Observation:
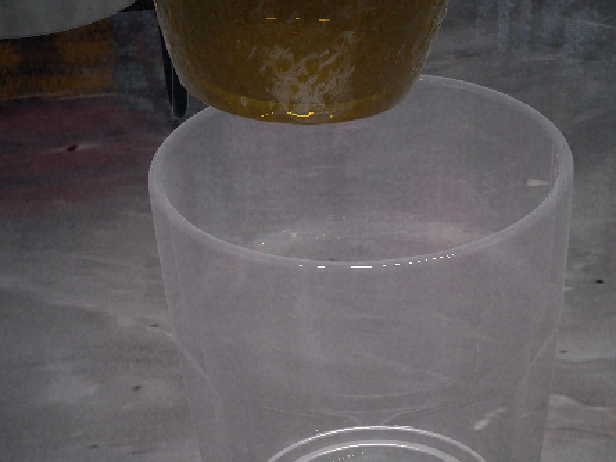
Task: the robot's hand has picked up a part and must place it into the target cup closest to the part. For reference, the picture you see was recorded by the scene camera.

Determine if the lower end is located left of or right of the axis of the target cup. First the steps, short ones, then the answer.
Lower end at (295, 78), target cup at (360, 161)
Gap along the axis ≈ 6.9 mm
Pushed straight in, it lands at (297, 108)
Its miss has a component of 60.7 px left
Scale that way ≈ 4.98 px/mm
Offset = 60.7 / 4.98 = 12.2 mm
=> left
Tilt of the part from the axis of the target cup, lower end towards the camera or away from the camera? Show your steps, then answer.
If it were straight, the part would be seen about 64° from end-on
It's seen about 67° from end-on
Its upper end leans 67 - 64 = 3° away from the camera, so its lower end points towards the camera
=> towards
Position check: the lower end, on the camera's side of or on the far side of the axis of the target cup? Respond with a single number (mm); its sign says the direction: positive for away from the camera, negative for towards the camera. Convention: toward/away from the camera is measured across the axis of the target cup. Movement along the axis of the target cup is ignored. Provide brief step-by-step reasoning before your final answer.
Lower end at (295, 78), target cup at (360, 161)
Gap along the axis ≈ 6.9 mm
Pushed straight in, it lands at (297, 108)
Its miss has a component of 55.6 px away from the camera
Scale that way ≈ 2.25 px/mm
Offset = 55.6 / 2.25 = 24.7 mm
=> +24.7
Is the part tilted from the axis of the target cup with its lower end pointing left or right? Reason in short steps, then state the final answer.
Lower end at (295, 78)
10 mm back along its center line: (297, 32)
If it were straight, that would be at (293, 33)
The difference has a component of 4.7 px right
At about 4.96 px/mm, that's 4.7 / 4.96 = 0.9 mm
Its upper end leans asin(0.9 / 10) = 5° that way, so its lower end points left
=> left
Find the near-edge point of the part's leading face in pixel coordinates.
(297, 127)
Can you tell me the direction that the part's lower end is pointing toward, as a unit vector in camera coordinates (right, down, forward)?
[-0.06, 0.89, 0.45]
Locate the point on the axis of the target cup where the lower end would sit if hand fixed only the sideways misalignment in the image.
(359, 130)
